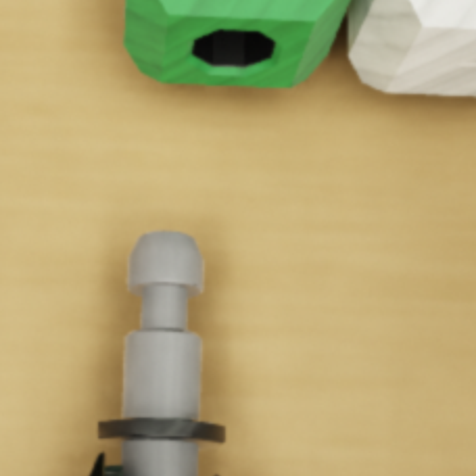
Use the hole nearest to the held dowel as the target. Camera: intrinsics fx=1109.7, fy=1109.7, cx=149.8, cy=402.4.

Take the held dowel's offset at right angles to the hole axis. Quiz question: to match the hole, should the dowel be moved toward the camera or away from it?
Toward it
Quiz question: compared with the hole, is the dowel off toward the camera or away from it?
Away from it
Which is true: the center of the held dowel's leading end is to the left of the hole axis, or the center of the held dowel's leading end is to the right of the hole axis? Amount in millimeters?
left, 8.3 mm
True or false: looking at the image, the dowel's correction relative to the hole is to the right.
True
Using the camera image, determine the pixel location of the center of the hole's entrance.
x=233, y=52
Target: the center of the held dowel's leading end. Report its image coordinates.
x=166, y=238
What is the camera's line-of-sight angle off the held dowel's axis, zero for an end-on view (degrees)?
73 deg
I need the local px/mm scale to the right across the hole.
7.5
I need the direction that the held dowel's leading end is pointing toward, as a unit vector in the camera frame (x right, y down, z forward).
[0.03, -0.99, 0.15]
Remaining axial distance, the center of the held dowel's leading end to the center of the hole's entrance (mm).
25.1 mm
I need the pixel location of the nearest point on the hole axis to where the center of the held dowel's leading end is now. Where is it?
x=230, y=234
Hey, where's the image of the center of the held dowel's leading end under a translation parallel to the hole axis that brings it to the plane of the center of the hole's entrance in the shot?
x=171, y=58
